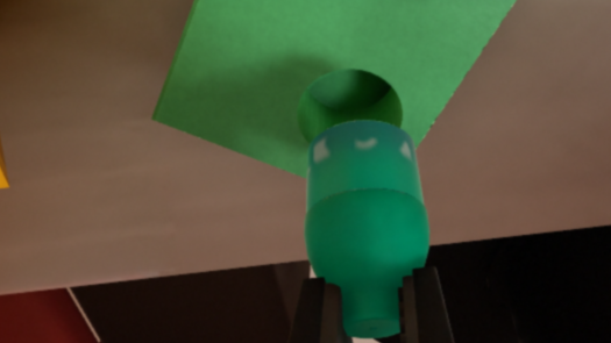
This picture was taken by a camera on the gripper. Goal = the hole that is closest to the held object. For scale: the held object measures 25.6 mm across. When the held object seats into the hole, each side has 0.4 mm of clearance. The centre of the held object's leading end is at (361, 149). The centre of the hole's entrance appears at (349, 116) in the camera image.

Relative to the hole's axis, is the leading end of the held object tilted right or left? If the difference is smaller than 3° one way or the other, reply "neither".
neither
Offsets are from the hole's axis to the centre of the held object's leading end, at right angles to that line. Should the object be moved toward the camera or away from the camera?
away from the camera
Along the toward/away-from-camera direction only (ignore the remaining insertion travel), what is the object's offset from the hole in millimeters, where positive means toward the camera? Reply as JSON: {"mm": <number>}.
{"mm": 5.3}
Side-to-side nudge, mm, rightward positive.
-2.4 mm
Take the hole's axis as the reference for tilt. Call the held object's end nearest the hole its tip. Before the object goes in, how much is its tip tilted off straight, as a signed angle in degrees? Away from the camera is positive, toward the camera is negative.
-22°
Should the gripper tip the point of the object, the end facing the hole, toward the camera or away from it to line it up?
Away from it
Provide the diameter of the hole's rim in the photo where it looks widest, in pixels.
105
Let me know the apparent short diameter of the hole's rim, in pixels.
90
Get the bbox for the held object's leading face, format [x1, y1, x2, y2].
[307, 117, 414, 177]
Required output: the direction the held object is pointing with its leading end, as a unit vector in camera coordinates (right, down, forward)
[-0.06, -0.88, 0.48]
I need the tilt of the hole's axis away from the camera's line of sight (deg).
32
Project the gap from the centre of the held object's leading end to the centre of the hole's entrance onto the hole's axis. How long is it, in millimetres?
22.5 mm
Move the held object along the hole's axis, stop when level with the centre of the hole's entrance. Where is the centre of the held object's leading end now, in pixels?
(358, 97)
